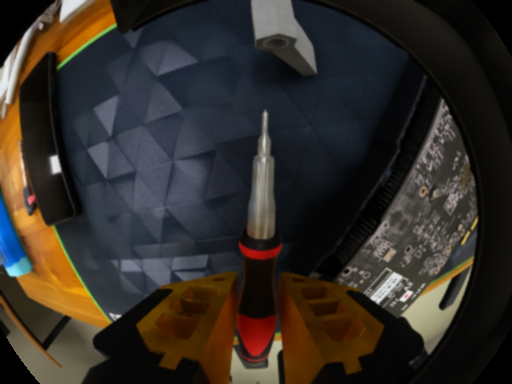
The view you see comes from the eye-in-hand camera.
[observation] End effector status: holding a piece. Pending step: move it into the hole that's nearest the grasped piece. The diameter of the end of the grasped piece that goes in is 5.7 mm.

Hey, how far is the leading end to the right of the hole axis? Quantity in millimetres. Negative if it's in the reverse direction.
-6

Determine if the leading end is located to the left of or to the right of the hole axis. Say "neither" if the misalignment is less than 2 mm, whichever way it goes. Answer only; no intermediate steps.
left

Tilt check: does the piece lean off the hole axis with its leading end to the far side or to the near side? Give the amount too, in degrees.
far side, 1°

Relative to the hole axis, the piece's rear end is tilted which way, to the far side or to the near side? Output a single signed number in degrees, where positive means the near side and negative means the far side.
1

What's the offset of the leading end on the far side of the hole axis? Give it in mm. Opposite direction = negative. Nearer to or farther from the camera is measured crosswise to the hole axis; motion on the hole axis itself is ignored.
-7

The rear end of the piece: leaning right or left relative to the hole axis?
left

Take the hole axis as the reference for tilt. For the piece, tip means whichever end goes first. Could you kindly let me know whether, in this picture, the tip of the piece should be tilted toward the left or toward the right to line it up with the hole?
The tip should be tilted toward the left.

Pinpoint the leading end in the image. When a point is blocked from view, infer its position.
[265, 109]

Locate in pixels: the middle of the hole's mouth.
[275, 43]

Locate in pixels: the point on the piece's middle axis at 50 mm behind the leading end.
[259, 251]

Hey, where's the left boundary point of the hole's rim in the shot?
[264, 44]

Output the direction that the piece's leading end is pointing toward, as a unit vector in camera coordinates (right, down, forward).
[0.03, -0.96, -0.27]

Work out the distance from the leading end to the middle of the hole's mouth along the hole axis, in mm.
26 mm

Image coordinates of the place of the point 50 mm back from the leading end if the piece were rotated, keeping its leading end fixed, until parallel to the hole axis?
[275, 250]

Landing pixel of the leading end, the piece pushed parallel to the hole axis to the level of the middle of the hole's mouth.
[257, 36]
